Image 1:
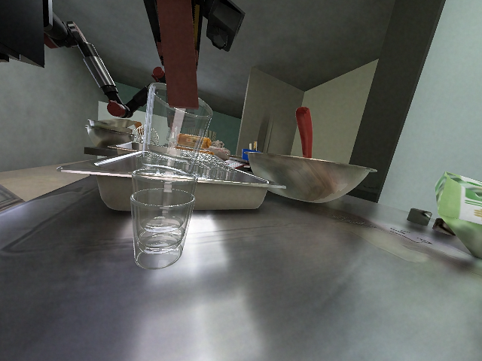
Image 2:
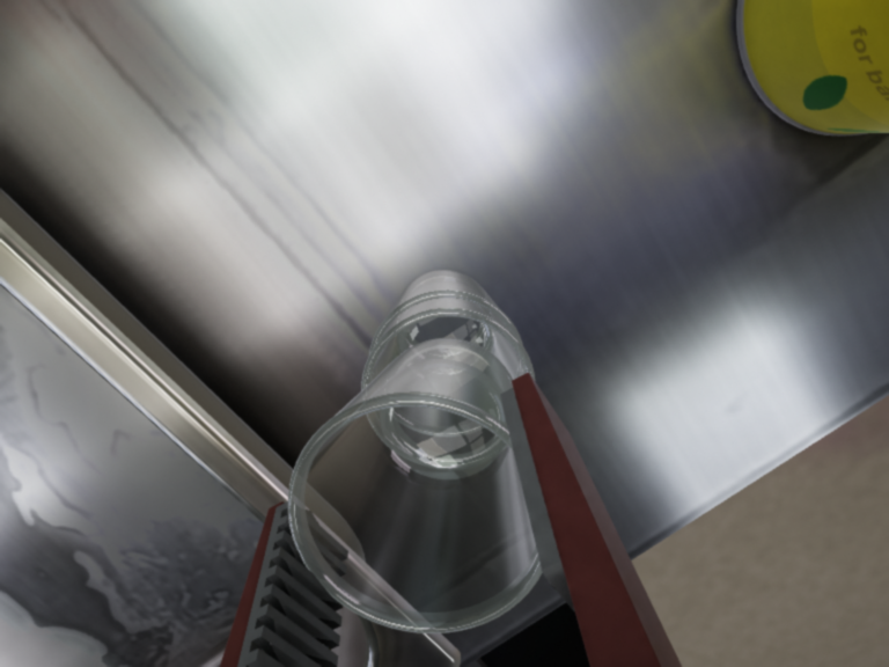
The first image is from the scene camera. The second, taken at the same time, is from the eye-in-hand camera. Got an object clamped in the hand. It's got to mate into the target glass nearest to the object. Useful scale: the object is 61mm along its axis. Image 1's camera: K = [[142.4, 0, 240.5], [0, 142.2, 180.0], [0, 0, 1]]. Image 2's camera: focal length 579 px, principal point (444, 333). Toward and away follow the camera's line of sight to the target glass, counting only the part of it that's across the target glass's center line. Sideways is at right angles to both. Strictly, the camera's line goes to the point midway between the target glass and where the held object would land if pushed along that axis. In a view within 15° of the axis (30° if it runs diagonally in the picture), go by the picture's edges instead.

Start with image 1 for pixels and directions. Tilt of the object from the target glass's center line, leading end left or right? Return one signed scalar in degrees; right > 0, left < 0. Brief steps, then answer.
Leading end at (167, 169)
50 mm back along its center line: (180, 114)
If it were straight, that would be at (173, 110)
The difference has a component of 7.6 px right
At about 1.32 px/mm, that's 7.6 / 1.32 = 5.8 mm
Its back end leans asin(5.8 / 50) = 7° that way, so its leading end points left
Answer: -7
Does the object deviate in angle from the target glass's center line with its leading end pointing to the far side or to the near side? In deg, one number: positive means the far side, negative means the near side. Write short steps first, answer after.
If it were straight, the object would be seen about 81° from end-on
It's seen about 86° from end-on
Its back end leans 86 - 81 = 5° to the far side, so its leading end points to the near side
Answer: -5
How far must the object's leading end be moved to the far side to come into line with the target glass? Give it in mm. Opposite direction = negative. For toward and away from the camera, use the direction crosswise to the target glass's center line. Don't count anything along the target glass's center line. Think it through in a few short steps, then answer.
Image 1: leading end at (167, 169), target glass at (168, 174)
Image 2: leading end at (448, 402), target glass at (448, 393)
Let g be the gap along the axis, d the offset away from image 1's camera, and s the offset to the right in image 1
s ≈ -0.5 mm
In image 1 it looks 4.3 mm out along the axis: 0.98 g + 0.18 d = 4.3
In image 2 it looks -0.2 mm across the axis (right is positive): -0.82 d - 0.57 s = -0.2
Solving: g = 4.3 mm, d = 0.6 mm
Answer: -0.6
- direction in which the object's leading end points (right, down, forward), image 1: [-0.24, 0.97, 0.04]
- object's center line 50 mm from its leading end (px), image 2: (424, 496)
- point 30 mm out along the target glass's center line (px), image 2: (452, 444)
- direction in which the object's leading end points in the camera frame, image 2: [0.11, -0.28, 0.95]
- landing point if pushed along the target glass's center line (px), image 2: (448, 396)
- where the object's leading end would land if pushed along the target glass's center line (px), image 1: (167, 174)
